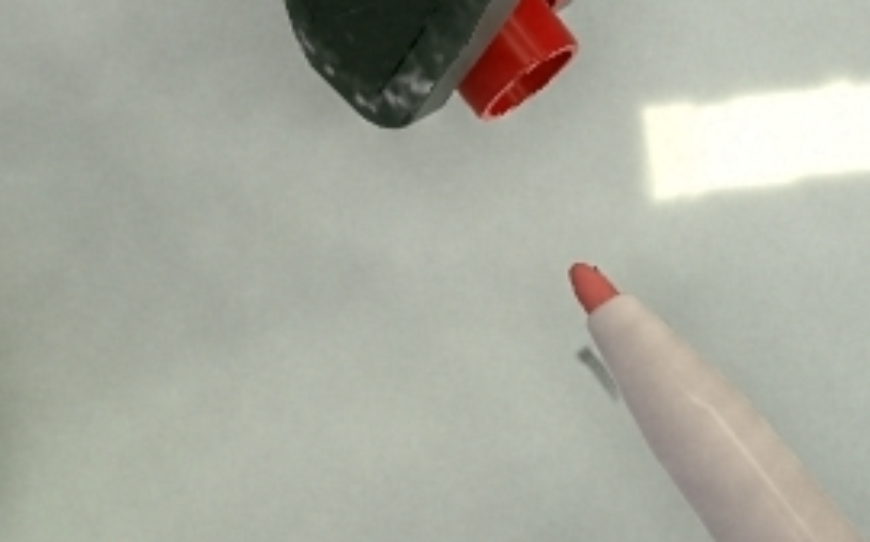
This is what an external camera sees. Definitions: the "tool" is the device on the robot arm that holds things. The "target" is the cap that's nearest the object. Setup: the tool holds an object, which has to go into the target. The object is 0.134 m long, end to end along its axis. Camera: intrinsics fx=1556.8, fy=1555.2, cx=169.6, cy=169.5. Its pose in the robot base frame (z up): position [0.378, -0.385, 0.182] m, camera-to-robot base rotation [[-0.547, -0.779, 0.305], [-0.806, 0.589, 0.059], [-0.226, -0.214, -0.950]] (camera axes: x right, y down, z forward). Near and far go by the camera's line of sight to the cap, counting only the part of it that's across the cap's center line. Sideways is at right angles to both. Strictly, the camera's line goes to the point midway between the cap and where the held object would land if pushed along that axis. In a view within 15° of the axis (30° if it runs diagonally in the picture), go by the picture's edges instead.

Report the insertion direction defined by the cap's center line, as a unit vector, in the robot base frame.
[1.00, 0.00, 0.02]
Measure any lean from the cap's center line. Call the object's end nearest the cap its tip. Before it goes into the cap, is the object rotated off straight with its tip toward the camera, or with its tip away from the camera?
It's rotated with its tip away from the camera.
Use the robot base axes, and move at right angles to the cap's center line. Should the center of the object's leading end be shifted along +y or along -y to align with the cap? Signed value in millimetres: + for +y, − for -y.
-7.3
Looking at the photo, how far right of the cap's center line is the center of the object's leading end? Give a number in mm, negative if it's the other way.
-6.4
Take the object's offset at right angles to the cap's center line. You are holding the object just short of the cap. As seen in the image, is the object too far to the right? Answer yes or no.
No
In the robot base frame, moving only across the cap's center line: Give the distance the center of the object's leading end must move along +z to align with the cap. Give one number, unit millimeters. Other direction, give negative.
-6.2
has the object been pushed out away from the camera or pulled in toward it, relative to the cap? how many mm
pulled in toward the camera, 7.1 mm
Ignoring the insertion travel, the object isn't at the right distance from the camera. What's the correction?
Move it farther from the camera.
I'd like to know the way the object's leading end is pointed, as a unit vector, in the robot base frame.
[0.99, -0.02, -0.12]
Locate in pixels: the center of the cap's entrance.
[530, 83]
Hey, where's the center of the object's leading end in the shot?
[574, 265]
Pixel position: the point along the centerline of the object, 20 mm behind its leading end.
[738, 477]
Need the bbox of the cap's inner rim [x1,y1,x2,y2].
[488, 49, 572, 115]
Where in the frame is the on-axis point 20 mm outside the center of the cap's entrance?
[681, 269]
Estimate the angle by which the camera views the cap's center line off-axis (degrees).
78 degrees
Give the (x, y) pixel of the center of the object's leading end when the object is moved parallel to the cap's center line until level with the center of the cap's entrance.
[458, 116]
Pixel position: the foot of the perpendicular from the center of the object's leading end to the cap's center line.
[644, 224]
